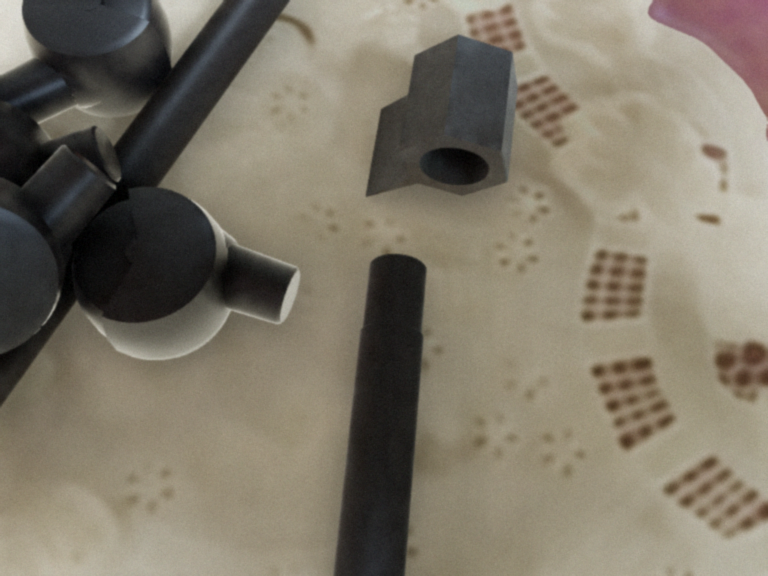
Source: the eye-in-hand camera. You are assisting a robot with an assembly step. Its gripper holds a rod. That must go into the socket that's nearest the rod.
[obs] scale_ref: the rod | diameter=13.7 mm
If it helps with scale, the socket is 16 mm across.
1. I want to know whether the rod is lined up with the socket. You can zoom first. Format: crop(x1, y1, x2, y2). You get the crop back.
crop(230, 70, 620, 460)
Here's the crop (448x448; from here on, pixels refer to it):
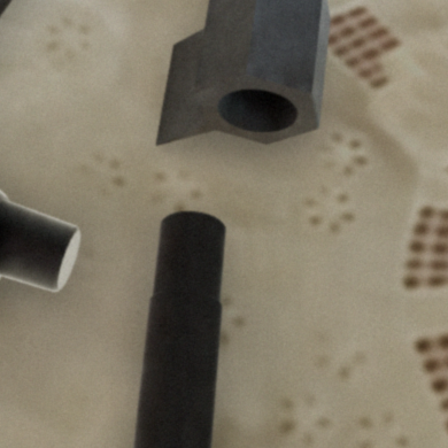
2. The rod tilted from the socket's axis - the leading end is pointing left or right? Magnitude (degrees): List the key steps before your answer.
Leading end at (193, 224)
30 mm back along its center line: (179, 373)
If it were straight, that would be at (170, 372)
The difference has a component of 9.1 px right
At about 5.48 px/mm, that's 9.1 / 5.48 = 1.7 mm
Its tail end leans asin(1.7 / 30) = 3° that way, so its leading end points left
Final answer: Left, 3°
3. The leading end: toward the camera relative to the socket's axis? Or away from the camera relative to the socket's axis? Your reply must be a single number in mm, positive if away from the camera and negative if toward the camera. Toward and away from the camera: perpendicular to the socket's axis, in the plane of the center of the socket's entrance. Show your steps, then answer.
Leading end at (193, 224), socket at (257, 111)
Gap along the axis ≈ 24.2 mm
Pushed straight in, it lands at (210, 117)
Its miss has a component of 12.0 px away from the camera
Scale that way ≈ 2.56 px/mm
Offset = 12.0 / 2.56 = 4.7 mm
Final answer: 4.7
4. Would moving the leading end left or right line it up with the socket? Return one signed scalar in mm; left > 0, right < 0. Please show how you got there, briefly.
Leading end at (193, 224), socket at (257, 111)
Gap along the axis ≈ 24.2 mm
Pushed straight in, it lands at (210, 117)
Its miss has a component of 45.9 px left
Scale that way ≈ 4.96 px/mm
Offset = 45.9 / 4.96 = 9.3 mm
Final answer: -9.3
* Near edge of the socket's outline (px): (261, 89)
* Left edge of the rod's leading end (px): (160, 221)
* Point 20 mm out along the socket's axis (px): (245, 201)
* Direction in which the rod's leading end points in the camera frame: [0.09, -0.92, 0.39]
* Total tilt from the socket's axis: 3°
